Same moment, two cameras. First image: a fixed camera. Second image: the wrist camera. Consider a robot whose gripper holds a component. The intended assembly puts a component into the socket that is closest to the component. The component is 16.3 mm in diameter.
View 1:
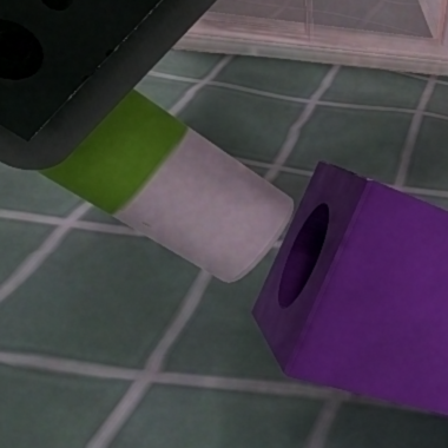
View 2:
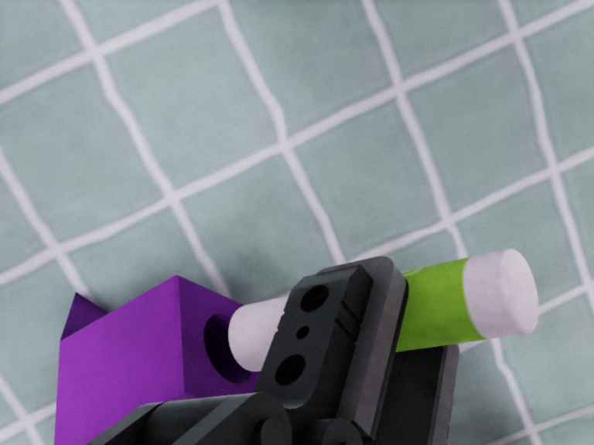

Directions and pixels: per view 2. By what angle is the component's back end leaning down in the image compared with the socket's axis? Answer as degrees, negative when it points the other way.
12
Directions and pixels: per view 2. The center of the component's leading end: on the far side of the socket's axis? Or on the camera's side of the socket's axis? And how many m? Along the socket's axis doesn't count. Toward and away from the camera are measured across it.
0.0000 m
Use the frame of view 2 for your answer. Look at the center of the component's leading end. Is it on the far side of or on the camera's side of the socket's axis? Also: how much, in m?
0.0000 m
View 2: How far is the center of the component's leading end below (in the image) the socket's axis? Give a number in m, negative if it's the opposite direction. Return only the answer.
0.0000
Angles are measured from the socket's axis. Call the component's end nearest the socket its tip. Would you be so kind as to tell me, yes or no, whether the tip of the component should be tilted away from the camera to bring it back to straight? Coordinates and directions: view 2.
No
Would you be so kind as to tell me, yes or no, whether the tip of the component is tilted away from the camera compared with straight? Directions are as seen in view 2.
Yes
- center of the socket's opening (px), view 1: x=303, y=254
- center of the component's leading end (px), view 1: x=262, y=241
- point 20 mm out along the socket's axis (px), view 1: x=172, y=210
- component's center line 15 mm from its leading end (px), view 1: x=174, y=185
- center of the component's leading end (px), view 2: x=249, y=338
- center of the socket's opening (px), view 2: x=229, y=348
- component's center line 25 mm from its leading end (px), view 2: x=331, y=323
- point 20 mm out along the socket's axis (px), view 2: x=291, y=318
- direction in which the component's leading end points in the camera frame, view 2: [-0.78, 0.23, 0.58]
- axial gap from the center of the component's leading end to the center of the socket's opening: 0.0067 m
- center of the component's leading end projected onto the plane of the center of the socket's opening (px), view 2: x=229, y=348
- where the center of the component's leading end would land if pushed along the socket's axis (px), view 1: x=303, y=255
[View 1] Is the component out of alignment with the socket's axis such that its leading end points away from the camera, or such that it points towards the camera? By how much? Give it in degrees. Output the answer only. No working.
3° away
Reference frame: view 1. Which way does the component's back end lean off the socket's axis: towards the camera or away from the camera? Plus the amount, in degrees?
3° towards
